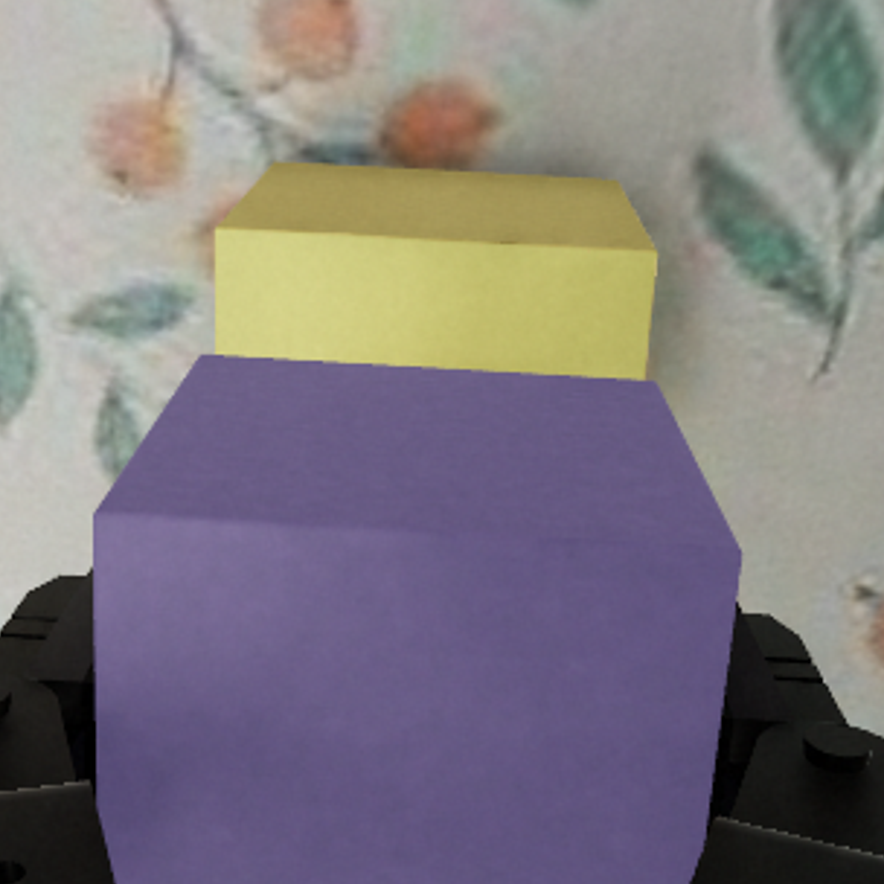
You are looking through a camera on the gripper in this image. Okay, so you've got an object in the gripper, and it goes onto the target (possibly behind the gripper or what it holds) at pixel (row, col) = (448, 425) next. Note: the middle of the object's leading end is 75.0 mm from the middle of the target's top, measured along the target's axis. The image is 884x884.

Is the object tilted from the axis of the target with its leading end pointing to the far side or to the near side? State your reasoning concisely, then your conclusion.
Leading end at [415, 578]
50 mm back along its center line: [401, 817]
If it were straight, that would be at [390, 833]
The difference has a component of 16.2 px to the near side
At about 10.45 px/mm, that's 16.2 / 10.45 = 1.6 mm
Its tail end leans asin(1.6 / 50) = 2° that way, so its leading end points to the far side
=> Far side
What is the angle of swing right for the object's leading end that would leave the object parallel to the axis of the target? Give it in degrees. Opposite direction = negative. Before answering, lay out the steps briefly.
Leading end at [415, 578]
50 mm back along its center line: [401, 817]
If it were straight, that would be at [390, 833]
The difference has a component of 9.0 px right
At about 12.22 px/mm, that's 9.0 / 12.22 = 0.7 mm
Its tail end leans asin(0.7 / 50) = 1° that way, so its leading end points left
=> 1
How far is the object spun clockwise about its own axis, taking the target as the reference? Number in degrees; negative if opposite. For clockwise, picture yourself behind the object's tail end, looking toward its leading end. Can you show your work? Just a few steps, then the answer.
Across its leading end, its midline runs from [196, 565] to [634, 591]
Matched to the target, that would run from [196, 567] to [634, 589]
So it's rolled about 0°
=> 0
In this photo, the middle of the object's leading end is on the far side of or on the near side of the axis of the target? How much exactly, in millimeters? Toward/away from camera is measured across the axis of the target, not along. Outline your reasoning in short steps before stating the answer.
Leading end at [415, 578], target at [425, 448]
Gap along the axis ≈ 75.0 mm
Pushed straight on, it lands at [434, 385]
Its miss has a component of 62.8 px to the near side
Scale that way ≈ 5.8 px/mm
Offset = 62.8 / 5.8 = 10.8 mm
=> Near side, 10.8 mm
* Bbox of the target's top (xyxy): [212, 225, 660, 650]
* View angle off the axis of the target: 20°
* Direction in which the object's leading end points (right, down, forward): [0.02, -0.31, 0.95]
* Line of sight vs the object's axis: 23°
